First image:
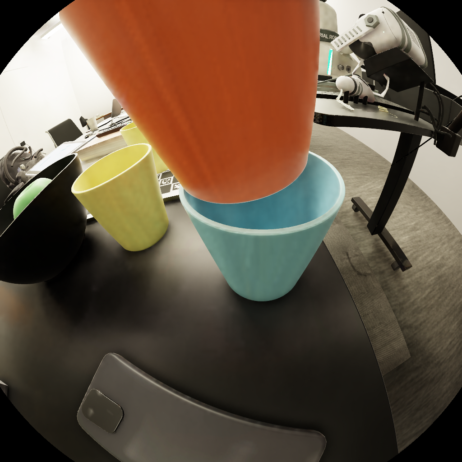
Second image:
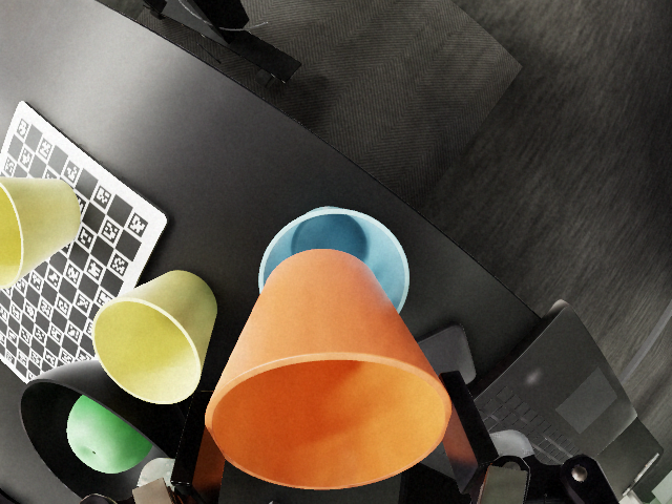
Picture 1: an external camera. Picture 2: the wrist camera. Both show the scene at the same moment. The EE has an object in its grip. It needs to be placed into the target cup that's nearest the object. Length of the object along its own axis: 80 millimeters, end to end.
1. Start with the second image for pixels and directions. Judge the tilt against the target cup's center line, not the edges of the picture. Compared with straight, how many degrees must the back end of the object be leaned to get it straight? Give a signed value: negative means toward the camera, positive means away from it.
-10°
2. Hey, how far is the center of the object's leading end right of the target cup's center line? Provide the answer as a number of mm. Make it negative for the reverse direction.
-7
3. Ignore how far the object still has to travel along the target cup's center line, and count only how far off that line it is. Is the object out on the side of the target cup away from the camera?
Yes
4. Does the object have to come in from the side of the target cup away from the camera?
Yes
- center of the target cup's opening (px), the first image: (261, 171)
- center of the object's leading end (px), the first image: (241, 159)
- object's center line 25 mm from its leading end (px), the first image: (228, 108)
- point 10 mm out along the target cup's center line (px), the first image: (261, 152)
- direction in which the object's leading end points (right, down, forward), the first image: [0.24, 0.57, 0.79]
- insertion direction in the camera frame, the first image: [0.12, 0.68, 0.72]
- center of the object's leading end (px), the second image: (321, 300)
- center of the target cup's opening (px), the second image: (335, 284)
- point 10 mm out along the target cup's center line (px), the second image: (336, 292)
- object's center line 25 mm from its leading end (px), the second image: (323, 332)
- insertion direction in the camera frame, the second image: [-0.06, -0.27, 0.96]
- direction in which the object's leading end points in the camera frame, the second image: [-0.07, -0.44, 0.90]
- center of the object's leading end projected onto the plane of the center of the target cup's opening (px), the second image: (321, 294)
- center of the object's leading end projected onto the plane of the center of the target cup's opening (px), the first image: (243, 172)
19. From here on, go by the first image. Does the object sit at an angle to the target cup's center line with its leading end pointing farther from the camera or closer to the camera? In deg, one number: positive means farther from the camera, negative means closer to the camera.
8
